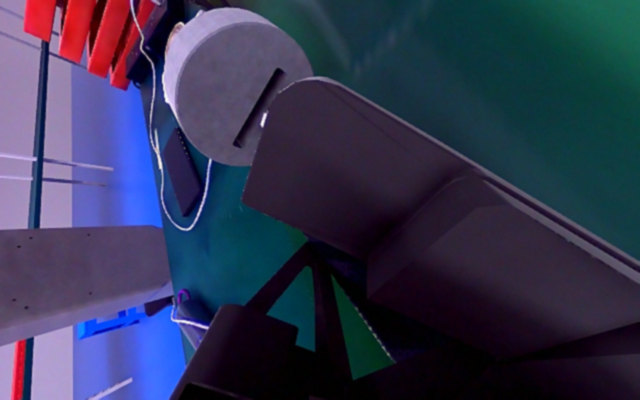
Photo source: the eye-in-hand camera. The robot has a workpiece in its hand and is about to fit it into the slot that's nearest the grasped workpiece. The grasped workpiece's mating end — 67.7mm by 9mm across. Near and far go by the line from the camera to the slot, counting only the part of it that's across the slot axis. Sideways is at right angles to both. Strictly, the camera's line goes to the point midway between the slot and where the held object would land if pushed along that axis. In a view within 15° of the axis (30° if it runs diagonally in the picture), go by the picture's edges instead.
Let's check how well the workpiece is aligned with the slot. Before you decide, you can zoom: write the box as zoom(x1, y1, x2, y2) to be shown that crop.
zoom(180, 30, 350, 200)
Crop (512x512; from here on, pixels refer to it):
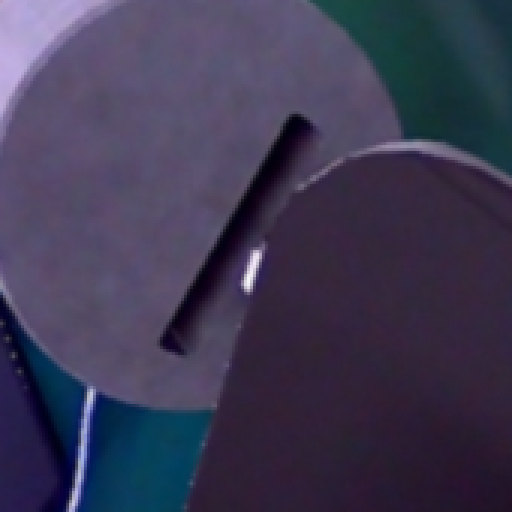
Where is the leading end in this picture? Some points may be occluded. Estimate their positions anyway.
(256, 268)
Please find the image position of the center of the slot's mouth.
(236, 247)
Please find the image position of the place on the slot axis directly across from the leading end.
(245, 256)
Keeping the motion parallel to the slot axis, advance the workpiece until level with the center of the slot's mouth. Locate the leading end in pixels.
(247, 258)
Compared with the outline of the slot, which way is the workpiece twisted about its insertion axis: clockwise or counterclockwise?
It's twisted counterclockwise.
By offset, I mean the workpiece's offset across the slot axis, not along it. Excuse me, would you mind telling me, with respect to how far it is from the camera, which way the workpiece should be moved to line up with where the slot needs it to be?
Nearer the camera
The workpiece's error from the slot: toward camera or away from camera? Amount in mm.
Away from camera, 4.9 mm.
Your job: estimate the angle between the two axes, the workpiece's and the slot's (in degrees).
1
